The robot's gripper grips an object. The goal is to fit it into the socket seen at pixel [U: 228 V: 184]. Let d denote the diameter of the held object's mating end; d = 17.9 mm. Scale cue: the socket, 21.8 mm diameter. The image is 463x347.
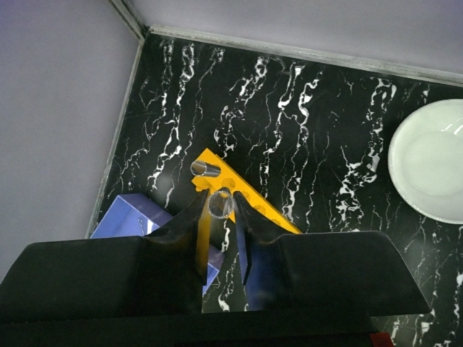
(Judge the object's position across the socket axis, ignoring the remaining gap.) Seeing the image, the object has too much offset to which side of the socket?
The left
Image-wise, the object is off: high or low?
Low
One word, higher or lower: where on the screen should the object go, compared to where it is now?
higher
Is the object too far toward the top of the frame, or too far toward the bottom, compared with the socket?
Too far toward the bottom
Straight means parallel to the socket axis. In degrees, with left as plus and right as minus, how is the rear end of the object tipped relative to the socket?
-7°
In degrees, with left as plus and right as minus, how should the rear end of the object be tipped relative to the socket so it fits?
+7°
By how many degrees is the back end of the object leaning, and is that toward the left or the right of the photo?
7°, toward the right.
